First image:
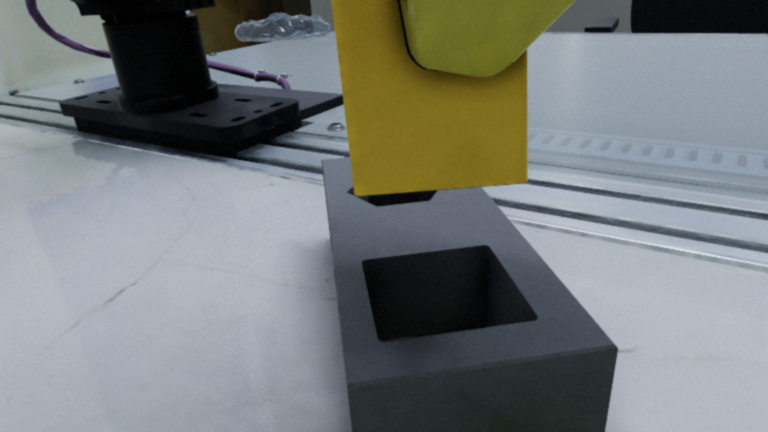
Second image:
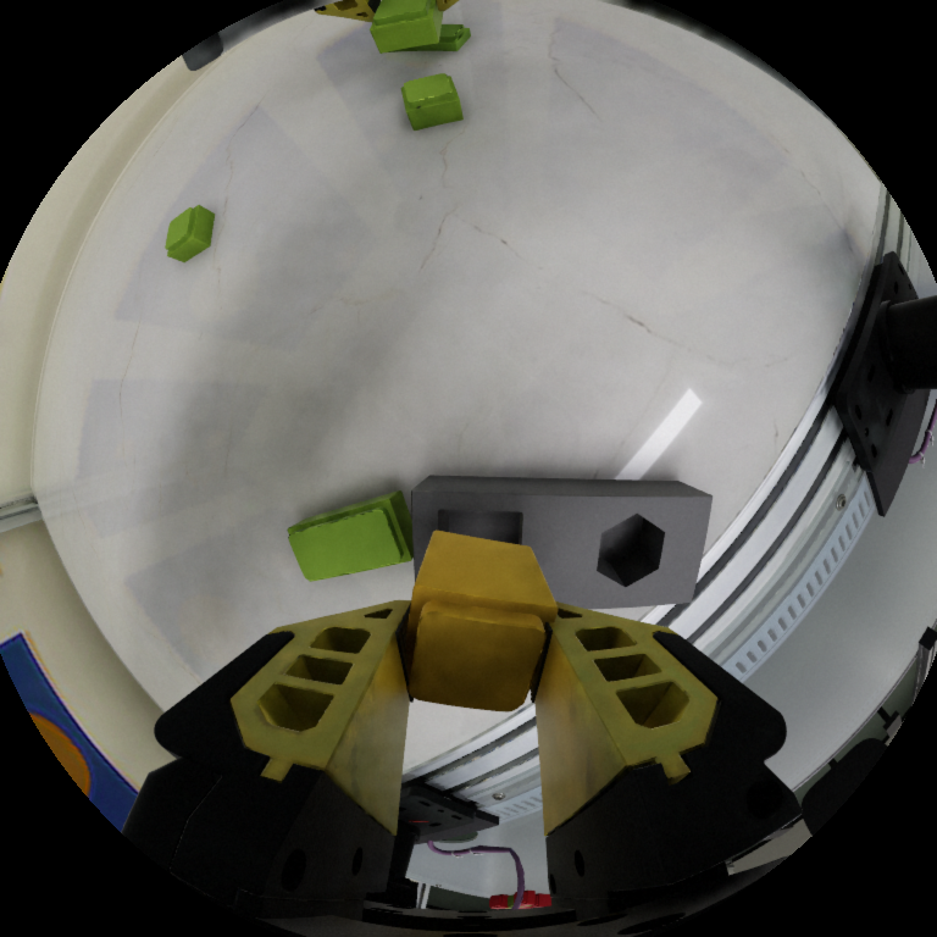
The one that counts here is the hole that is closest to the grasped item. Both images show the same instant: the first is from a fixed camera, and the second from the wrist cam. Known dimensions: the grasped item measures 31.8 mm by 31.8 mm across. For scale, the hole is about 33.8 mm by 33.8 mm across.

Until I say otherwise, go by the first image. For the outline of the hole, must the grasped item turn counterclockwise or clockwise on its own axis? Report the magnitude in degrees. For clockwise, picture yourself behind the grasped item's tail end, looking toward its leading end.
10 degrees counterclockwise

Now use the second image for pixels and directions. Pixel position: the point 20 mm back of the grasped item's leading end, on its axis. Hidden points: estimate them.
(473, 614)

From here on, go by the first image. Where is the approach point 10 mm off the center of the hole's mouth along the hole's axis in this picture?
(440, 249)

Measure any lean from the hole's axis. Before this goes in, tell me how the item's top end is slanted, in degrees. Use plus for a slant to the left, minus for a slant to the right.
+2°

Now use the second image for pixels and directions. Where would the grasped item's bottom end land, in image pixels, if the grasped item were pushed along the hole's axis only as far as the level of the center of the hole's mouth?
(480, 549)

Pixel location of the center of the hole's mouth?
(479, 550)

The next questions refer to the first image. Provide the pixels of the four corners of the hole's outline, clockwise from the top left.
(361, 260), (488, 244), (540, 319), (378, 342)

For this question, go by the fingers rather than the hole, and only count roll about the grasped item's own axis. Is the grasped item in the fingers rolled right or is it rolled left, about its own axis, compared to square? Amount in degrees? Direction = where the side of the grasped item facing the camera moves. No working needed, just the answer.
10 degrees left

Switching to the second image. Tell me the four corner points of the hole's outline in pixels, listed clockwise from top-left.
(437, 509), (523, 512), (518, 588), (439, 584)

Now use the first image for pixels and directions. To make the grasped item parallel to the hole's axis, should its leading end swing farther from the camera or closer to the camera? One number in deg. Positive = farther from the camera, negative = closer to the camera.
5

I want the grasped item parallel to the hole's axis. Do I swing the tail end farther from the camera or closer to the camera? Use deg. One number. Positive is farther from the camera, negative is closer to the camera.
-5

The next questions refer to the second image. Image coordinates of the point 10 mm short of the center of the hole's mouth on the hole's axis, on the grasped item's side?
(477, 560)

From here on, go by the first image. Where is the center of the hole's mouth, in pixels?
(440, 286)

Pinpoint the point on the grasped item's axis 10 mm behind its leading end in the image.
(432, 120)

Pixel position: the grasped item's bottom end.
(435, 167)

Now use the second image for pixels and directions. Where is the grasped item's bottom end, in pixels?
(473, 582)

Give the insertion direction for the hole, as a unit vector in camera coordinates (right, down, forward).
[0.11, -0.15, 0.98]

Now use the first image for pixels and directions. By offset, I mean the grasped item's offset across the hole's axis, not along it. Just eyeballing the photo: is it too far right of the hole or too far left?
It's too far left.

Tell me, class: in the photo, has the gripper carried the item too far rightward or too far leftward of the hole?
It has carried it too far leftward.

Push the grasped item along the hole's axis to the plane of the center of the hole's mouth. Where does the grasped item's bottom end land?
(438, 286)

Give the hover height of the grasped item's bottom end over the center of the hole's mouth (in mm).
29.2

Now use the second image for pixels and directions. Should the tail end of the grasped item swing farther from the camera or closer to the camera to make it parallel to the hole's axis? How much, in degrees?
2 degrees farther

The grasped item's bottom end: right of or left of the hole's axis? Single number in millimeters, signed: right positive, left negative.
0.4
